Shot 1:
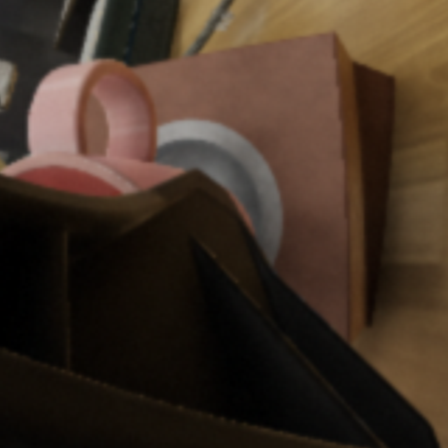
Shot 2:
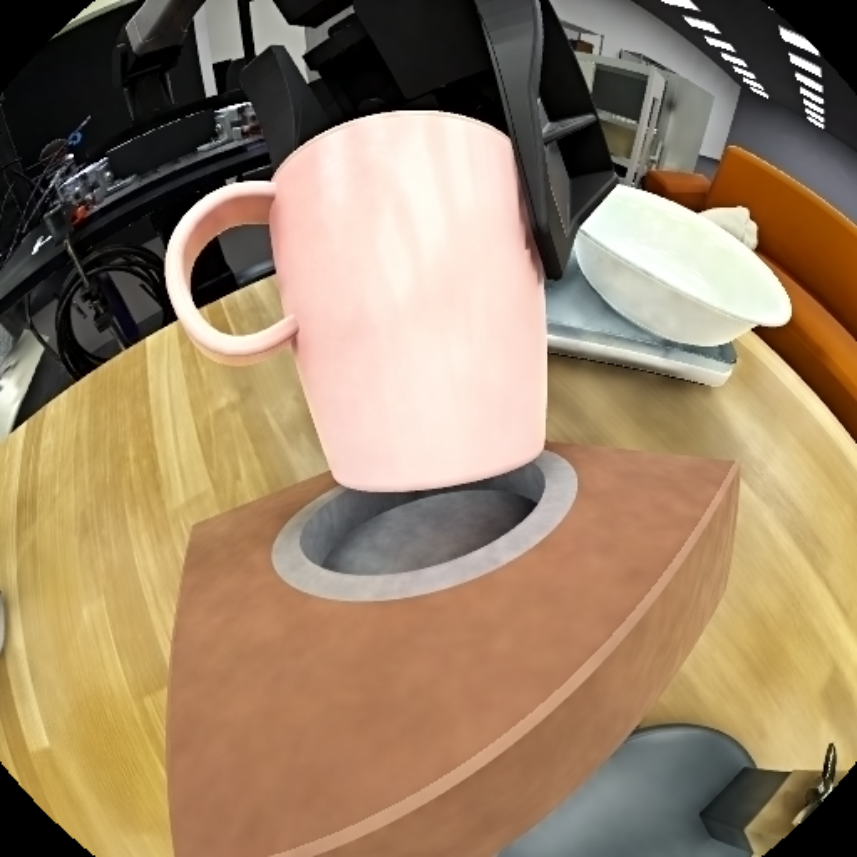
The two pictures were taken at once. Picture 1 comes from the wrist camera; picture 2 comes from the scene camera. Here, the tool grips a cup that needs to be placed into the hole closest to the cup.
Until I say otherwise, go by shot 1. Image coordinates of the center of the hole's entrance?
(183, 220)
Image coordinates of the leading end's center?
(185, 248)
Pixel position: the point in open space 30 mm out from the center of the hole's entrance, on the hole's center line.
(134, 219)
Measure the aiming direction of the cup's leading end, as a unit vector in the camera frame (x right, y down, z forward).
[0.45, -0.06, 0.89]
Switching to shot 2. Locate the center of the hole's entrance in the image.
(418, 499)
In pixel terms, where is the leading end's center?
(439, 463)
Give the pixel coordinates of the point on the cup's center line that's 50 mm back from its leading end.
(406, 249)
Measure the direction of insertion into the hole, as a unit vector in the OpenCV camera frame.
[0.25, 0.94, 0.21]
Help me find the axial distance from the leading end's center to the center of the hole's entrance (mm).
4.7 mm
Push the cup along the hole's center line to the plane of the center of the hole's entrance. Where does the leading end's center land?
(444, 481)
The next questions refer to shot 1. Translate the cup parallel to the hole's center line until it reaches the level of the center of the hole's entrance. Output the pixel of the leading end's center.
(192, 247)
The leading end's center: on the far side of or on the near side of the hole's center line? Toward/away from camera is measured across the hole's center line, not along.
near side
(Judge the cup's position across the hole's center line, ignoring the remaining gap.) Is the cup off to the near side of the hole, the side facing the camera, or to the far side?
near
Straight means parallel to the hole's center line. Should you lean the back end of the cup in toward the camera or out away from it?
away
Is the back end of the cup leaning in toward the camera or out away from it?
toward
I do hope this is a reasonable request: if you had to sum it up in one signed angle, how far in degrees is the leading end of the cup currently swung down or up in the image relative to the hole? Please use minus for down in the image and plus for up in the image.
+9°
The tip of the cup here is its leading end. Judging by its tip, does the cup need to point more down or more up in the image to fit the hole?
down
